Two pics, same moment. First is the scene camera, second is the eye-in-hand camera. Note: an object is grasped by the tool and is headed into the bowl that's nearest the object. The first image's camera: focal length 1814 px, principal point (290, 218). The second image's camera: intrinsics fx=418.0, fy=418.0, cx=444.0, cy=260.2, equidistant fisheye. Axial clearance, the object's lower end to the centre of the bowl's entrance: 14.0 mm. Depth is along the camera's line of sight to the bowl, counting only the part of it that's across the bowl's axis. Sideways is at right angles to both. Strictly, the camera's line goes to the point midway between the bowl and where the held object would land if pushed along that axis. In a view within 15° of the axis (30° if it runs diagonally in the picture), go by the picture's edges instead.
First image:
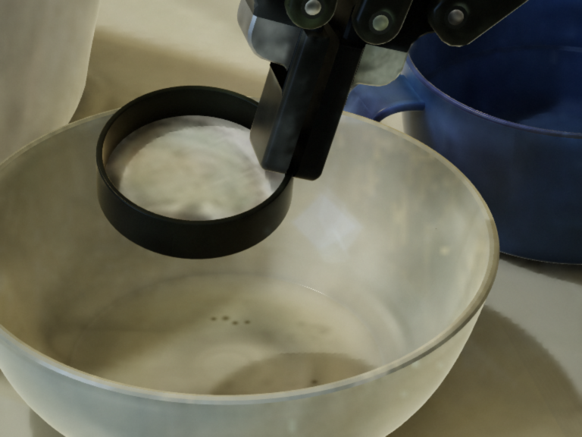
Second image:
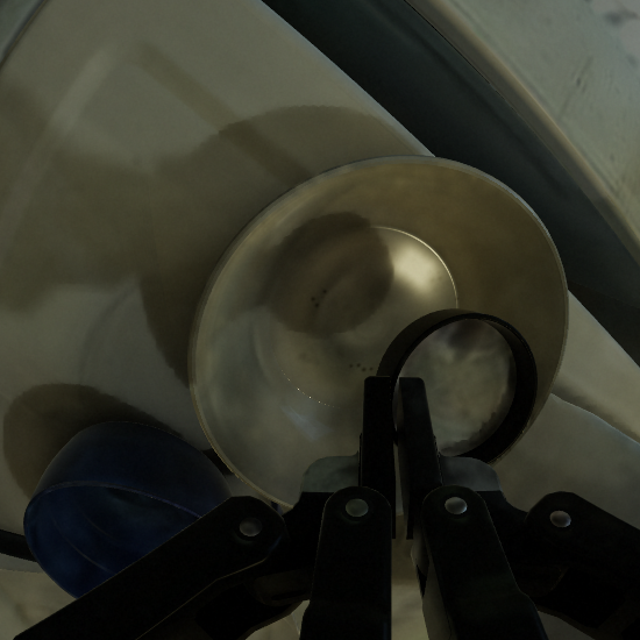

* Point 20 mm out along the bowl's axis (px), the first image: (227, 163)
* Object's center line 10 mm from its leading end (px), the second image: (464, 395)
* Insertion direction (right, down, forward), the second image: [-0.43, -0.23, 0.87]
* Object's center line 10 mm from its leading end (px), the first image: (195, 160)
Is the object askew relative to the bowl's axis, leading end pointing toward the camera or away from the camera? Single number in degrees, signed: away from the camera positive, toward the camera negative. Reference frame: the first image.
+13
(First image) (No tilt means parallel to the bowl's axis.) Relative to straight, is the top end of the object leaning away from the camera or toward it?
It leans 13 degrees toward the camera.
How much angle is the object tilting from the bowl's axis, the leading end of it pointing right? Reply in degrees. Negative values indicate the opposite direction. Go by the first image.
-2
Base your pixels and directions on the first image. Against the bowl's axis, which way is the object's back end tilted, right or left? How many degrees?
Right, 2°
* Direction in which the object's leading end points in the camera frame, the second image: [-0.44, -0.01, 0.90]
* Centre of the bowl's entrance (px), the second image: (407, 373)
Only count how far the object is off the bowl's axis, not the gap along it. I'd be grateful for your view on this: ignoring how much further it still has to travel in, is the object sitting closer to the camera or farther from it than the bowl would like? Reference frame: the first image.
closer
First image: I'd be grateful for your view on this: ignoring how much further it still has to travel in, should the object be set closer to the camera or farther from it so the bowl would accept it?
farther
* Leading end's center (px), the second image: (449, 386)
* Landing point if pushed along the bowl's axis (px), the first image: (195, 234)
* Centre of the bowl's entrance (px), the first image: (227, 229)
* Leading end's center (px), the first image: (194, 188)
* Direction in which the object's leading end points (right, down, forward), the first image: [-0.06, 0.69, 0.72]
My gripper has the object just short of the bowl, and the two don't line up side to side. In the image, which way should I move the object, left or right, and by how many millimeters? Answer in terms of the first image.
Right, 8 mm
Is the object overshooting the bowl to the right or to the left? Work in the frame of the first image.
left
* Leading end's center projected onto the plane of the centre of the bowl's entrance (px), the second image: (430, 366)
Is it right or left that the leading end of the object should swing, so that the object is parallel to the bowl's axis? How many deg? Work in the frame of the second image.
Right, 8°
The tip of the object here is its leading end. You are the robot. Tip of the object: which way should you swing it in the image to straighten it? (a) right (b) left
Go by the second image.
a
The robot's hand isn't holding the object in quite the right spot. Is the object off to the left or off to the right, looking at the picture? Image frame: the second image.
It's off to the right.
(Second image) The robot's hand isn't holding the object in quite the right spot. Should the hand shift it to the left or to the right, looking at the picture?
It should shift it to the left.
